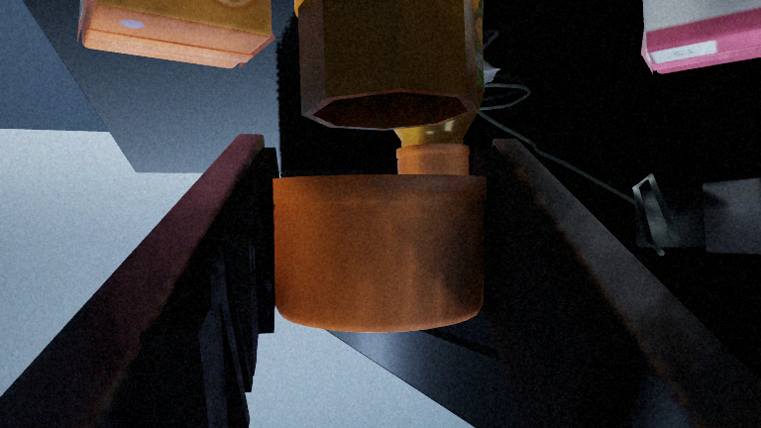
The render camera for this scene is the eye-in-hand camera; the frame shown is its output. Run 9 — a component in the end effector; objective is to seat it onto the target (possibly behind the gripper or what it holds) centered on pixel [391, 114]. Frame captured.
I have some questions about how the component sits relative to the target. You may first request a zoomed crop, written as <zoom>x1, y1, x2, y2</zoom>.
<zoom>200, 50, 520, 370</zoom>
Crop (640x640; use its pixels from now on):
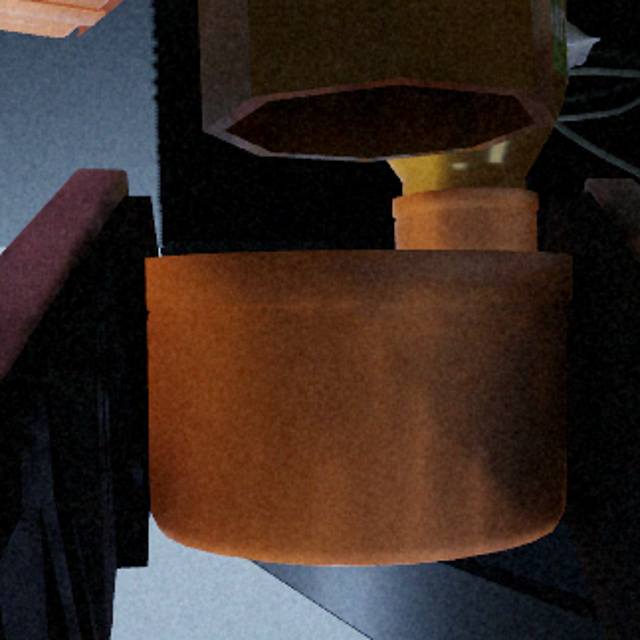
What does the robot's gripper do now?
Tilt the component's back end 3.1° to the near side, pivoting on its leading end. Move the component 2.3 mm right. Then slide it straight on.
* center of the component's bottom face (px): [355, 259]
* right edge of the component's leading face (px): [569, 257]
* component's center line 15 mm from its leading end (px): [357, 464]
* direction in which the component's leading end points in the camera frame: [-0.01, -1.00, -0.03]
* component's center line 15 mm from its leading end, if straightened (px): [362, 466]
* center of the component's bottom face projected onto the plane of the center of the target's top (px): [351, 131]
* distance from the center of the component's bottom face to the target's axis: 2.3 mm
